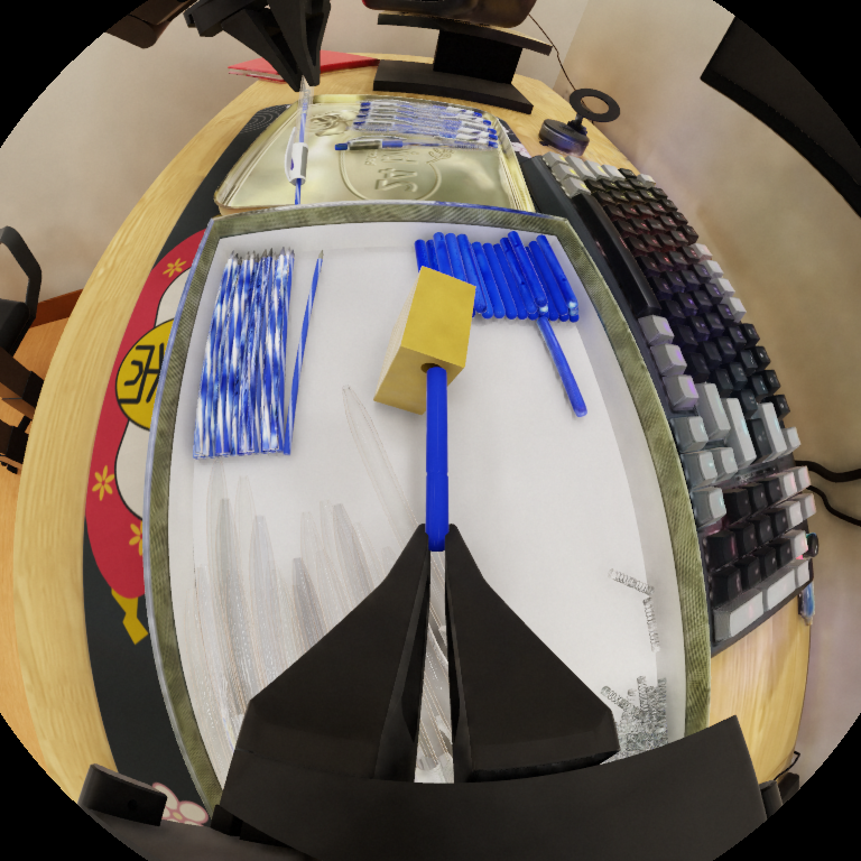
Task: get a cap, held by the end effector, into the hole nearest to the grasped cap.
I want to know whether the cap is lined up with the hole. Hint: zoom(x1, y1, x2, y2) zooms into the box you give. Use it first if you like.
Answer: zoom(360, 340, 500, 480)
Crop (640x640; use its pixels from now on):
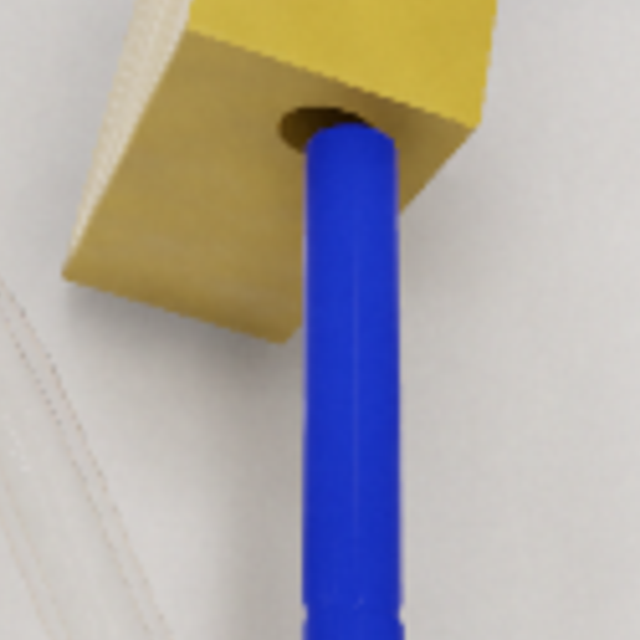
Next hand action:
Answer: Tilt the cap's back end 10 degrees to the left and 2 degrees nearer to the camera, pivoting on its leading end. Move the cap 2 mm to the left. Then guide it straight in.
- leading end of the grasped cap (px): [350, 146]
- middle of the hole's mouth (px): [328, 135]
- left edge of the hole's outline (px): [277, 125]
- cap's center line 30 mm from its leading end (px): [352, 557]
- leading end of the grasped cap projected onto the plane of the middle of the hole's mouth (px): [352, 139]
